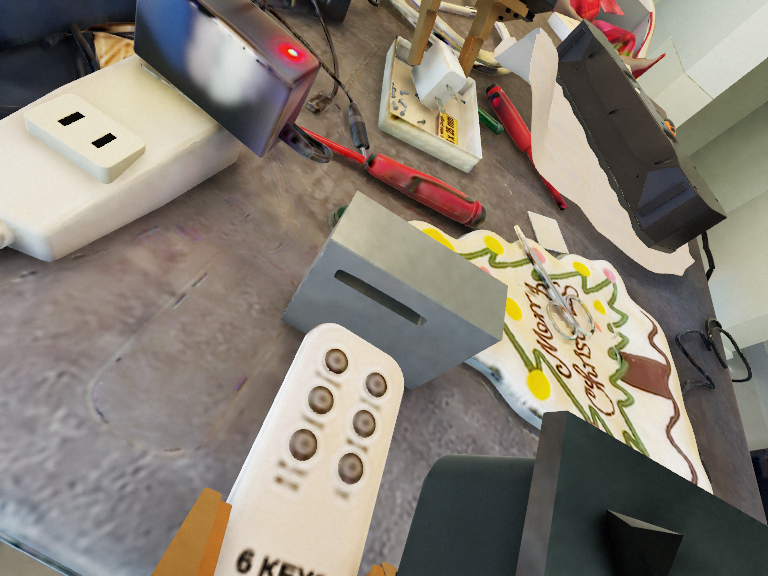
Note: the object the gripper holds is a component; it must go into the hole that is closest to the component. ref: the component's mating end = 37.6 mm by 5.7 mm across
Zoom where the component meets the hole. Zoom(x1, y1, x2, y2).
zoom(140, 166, 550, 576)
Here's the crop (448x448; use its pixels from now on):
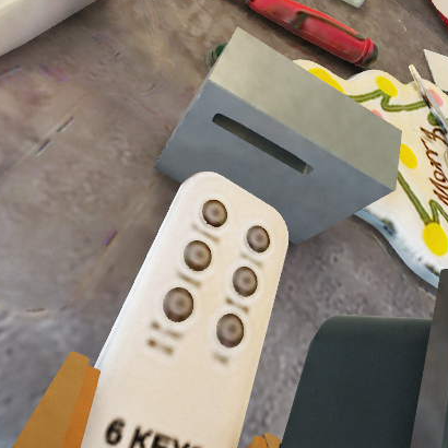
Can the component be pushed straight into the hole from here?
Not yet. Twist the component 7° counterclockwise, as seen from its tail end. Then guide it straight in.
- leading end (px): (244, 193)
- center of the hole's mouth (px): (264, 144)
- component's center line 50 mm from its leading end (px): (182, 366)
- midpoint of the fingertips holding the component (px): (165, 427)
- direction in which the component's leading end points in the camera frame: [0.26, -0.73, 0.63]
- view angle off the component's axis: 59°
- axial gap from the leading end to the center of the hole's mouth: 20.5 mm
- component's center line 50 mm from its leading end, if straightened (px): (179, 365)
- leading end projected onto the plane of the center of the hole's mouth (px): (263, 143)
